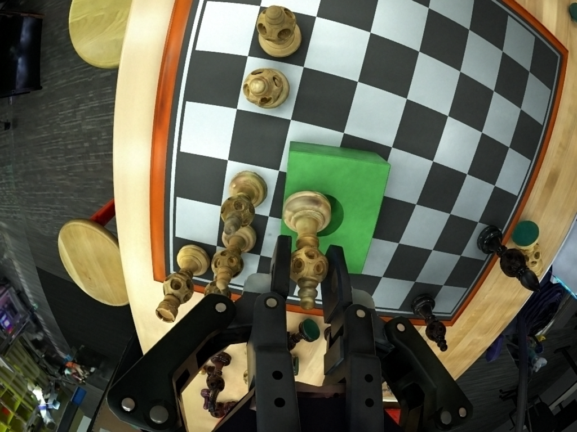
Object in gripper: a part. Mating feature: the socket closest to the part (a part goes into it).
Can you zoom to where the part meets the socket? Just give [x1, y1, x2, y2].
[160, 100, 410, 350]
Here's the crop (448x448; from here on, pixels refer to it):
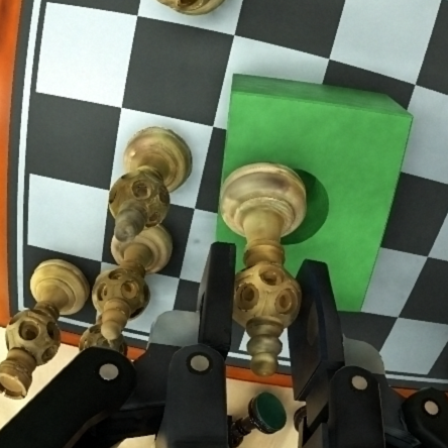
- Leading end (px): (263, 192)
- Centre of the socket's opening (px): (286, 208)
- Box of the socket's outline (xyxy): [243, 167, 328, 244]
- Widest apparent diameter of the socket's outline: 86 px
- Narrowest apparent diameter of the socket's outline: 76 px
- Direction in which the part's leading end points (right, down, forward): [0.03, -0.71, 0.70]
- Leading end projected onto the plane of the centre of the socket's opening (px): (262, 181)

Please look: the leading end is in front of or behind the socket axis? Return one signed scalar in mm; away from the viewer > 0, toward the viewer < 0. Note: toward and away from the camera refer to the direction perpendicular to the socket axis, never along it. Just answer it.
-11.9

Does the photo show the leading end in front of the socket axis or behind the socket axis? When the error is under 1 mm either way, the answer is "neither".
In front

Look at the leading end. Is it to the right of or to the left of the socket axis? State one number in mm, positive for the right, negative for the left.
-7.2

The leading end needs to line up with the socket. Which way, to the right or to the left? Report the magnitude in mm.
Right, 7.2 mm

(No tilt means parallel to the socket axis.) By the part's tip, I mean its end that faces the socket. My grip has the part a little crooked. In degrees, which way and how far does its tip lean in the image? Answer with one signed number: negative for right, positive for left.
-4°

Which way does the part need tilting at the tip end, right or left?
Left

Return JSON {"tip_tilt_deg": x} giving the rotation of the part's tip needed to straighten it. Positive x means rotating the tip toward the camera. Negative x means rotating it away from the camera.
{"tip_tilt_deg": -19}

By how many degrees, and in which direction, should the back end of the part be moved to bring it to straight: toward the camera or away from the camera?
19°, toward the camera
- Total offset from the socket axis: 13.9 mm
